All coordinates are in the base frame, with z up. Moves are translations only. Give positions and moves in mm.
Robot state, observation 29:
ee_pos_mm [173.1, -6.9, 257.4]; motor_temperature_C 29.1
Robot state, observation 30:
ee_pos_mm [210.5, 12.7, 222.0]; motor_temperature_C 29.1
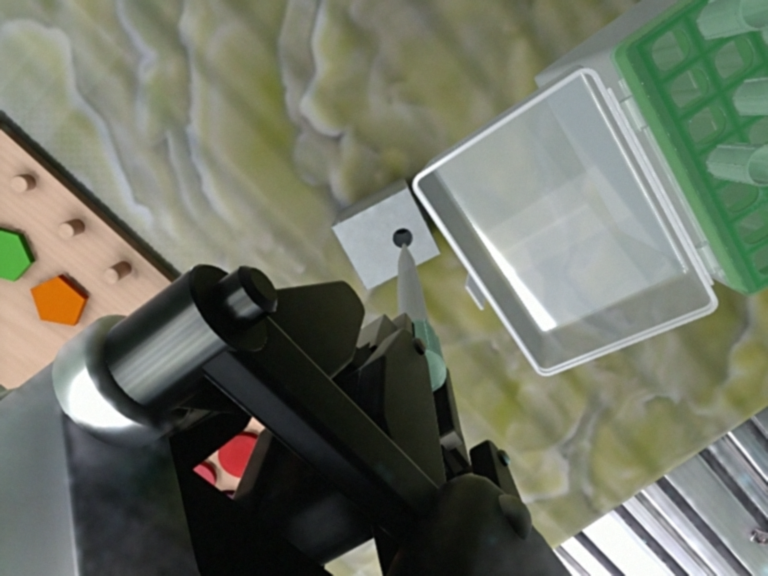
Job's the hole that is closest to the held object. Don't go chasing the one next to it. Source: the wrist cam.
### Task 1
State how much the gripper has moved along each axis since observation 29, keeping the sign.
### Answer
[37.4, 19.6, -35.4]
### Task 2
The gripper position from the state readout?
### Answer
[210.5, 12.7, 222.0]
